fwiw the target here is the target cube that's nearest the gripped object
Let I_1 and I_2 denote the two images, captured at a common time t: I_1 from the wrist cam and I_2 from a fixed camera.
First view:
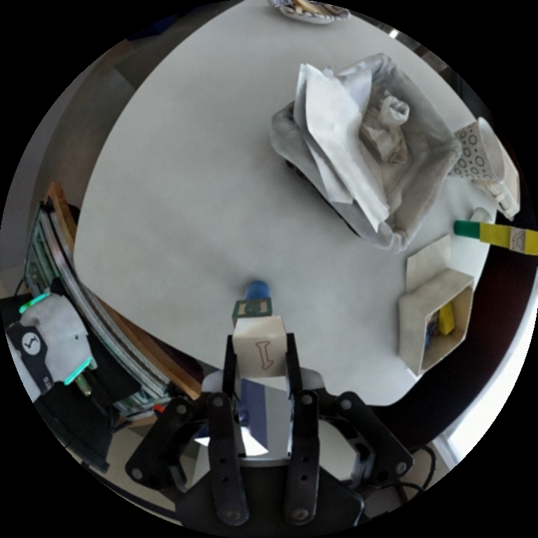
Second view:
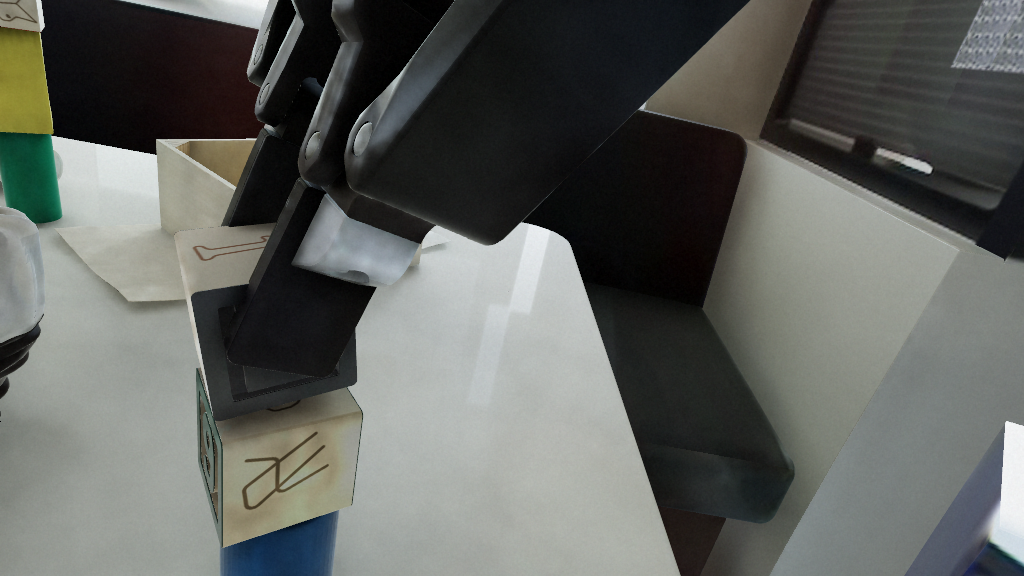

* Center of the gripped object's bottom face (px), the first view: (261, 335)
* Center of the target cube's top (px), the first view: (254, 333)
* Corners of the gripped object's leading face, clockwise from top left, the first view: (237, 317), (281, 314), (283, 351), (243, 353)
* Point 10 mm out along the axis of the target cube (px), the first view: (254, 341)
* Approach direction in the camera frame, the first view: [-0.03, -0.24, 0.97]
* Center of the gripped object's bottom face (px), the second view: (274, 364)
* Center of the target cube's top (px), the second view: (279, 388)
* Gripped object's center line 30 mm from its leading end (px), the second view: (261, 251)
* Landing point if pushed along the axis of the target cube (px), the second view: (274, 377)
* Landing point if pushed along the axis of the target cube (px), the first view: (261, 333)
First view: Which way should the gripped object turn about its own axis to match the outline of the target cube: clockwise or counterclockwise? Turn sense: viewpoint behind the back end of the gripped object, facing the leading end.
Counterclockwise
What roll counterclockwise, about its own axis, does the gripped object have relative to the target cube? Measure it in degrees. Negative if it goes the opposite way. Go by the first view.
-2
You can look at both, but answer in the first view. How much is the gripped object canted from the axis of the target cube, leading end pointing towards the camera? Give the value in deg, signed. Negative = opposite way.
-6
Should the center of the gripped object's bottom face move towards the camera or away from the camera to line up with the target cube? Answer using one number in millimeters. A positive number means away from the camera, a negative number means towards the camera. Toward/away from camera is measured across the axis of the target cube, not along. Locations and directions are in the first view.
1
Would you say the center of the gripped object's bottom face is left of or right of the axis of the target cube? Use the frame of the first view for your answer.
Right
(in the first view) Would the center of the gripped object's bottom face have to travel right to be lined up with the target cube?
No
